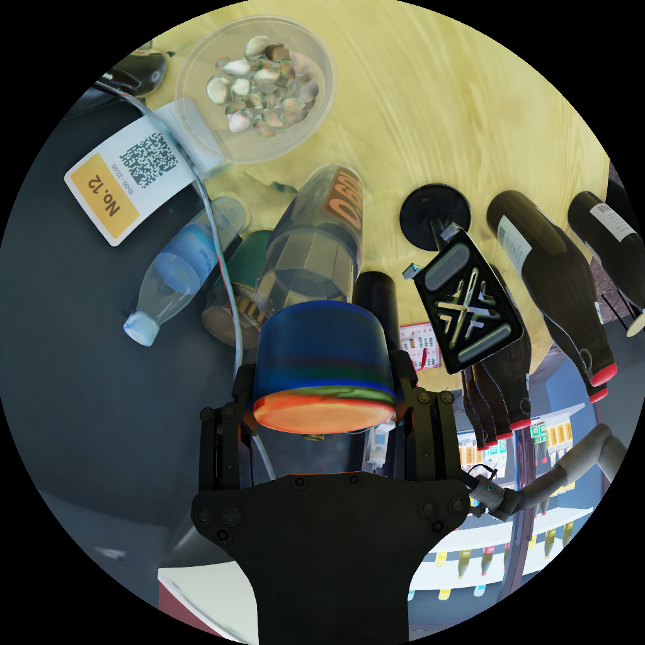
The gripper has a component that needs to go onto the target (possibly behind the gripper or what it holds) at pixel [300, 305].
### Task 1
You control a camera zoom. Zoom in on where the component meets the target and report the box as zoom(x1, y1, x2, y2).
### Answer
zoom(190, 180, 460, 450)
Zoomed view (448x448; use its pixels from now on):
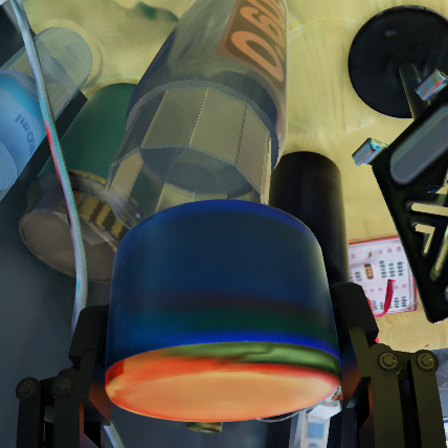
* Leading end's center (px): (218, 270)
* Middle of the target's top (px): (183, 208)
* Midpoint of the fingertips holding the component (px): (220, 311)
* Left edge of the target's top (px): (103, 190)
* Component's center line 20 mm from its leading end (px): (221, 330)
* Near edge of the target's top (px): (192, 145)
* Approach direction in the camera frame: [0.15, -0.79, 0.59]
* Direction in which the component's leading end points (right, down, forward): [-0.04, -0.79, 0.62]
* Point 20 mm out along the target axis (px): (169, 257)
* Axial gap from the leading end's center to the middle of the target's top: 21 mm
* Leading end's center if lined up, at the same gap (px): (169, 259)
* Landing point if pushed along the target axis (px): (227, 218)
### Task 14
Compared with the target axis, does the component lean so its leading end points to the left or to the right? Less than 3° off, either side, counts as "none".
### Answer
Left
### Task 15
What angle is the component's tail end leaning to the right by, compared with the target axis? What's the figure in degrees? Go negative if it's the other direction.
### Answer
10
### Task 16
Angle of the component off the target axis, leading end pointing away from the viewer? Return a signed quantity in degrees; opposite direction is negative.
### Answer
3
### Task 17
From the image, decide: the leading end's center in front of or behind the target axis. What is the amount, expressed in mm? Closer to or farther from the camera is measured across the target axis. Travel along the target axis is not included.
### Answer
0 mm
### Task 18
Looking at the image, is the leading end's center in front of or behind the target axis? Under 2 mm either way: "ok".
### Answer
ok
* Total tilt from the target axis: 11°
